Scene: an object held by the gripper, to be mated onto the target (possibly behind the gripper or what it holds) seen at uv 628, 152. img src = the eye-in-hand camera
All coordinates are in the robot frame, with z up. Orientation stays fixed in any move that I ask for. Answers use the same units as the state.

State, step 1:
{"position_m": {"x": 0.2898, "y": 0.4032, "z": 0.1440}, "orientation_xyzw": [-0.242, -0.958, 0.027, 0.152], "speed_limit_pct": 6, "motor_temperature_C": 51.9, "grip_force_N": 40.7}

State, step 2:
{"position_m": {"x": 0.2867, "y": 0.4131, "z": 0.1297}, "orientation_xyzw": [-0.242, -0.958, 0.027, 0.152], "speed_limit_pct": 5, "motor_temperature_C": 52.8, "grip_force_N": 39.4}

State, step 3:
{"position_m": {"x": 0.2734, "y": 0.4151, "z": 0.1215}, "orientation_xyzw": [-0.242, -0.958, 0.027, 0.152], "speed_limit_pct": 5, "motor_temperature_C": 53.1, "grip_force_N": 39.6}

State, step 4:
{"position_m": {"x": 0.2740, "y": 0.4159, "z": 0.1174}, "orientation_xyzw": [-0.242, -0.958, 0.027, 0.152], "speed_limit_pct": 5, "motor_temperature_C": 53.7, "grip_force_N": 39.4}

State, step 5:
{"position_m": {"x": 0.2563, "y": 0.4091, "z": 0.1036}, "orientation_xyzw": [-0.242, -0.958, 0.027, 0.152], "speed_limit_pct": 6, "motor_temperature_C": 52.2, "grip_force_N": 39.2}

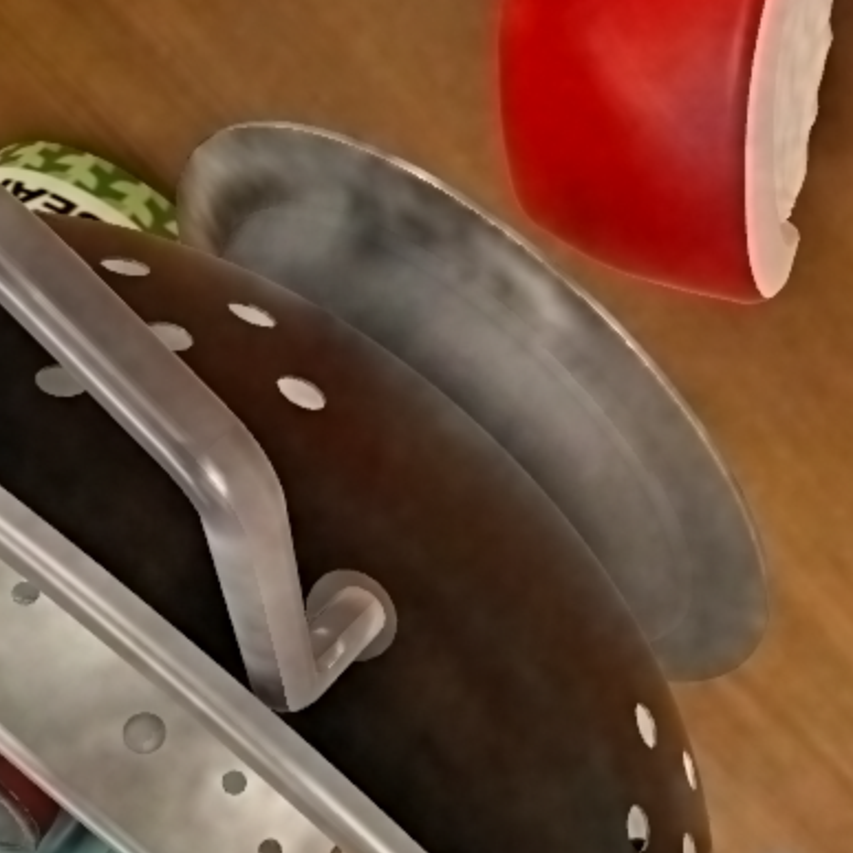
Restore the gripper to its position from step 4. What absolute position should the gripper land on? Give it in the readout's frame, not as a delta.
{"x": 0.2740, "y": 0.4159, "z": 0.1174}
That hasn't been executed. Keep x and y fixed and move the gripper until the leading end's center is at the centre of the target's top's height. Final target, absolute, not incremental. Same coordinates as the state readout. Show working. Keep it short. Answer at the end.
Now at {"x": 0.2563, "y": 0.4091, "z": 0.1036}
Move by {"x": 0.0000, "y": 0.0000, "z": -0.0341}
x: 0.2563 + 0.0000 = 0.2563
y: 0.4091 + 0.0000 = 0.4091
z: 0.1036 - 0.0341 = 0.0695
So: {"x": 0.2563, "y": 0.4091, "z": 0.0695}
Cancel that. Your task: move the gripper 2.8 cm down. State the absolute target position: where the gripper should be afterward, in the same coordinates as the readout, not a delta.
{"x": 0.2563, "y": 0.4091, "z": 0.0756}
